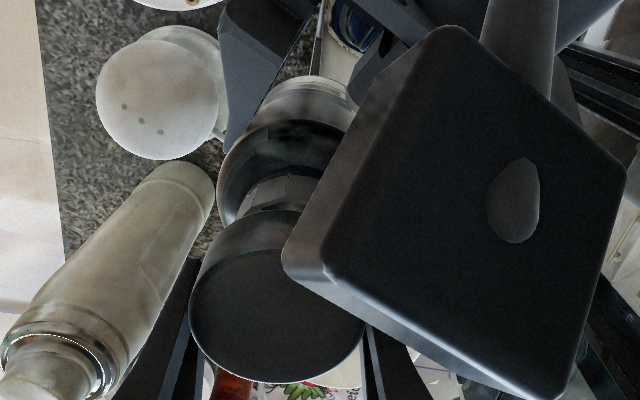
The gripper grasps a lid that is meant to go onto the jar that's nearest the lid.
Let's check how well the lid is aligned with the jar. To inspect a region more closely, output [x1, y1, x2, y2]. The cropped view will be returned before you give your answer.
[160, 140, 380, 360]
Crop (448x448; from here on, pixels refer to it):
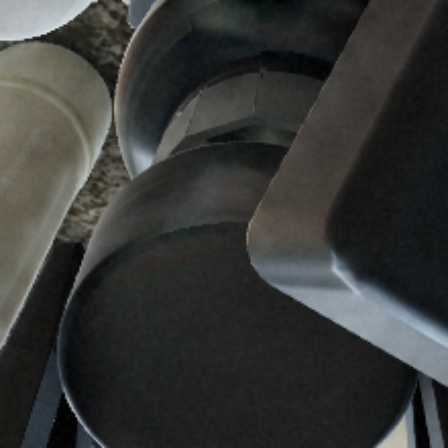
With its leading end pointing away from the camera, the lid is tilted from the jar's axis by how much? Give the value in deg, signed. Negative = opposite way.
1
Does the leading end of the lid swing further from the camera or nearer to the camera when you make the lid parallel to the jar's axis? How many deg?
Nearer, 1°
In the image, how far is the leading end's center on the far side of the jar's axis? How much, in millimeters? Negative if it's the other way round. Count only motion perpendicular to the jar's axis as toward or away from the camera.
1.8
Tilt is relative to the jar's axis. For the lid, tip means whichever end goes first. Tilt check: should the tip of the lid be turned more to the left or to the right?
right
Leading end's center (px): [248, 277]
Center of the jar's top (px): [269, 234]
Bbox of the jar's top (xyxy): [137, 119, 399, 335]
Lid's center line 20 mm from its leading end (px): [242, 373]
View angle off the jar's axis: 36°
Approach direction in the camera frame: [0.03, -0.47, 0.88]
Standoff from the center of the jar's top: 8.7 mm
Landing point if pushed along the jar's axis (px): [254, 242]
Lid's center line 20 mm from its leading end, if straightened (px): [232, 374]
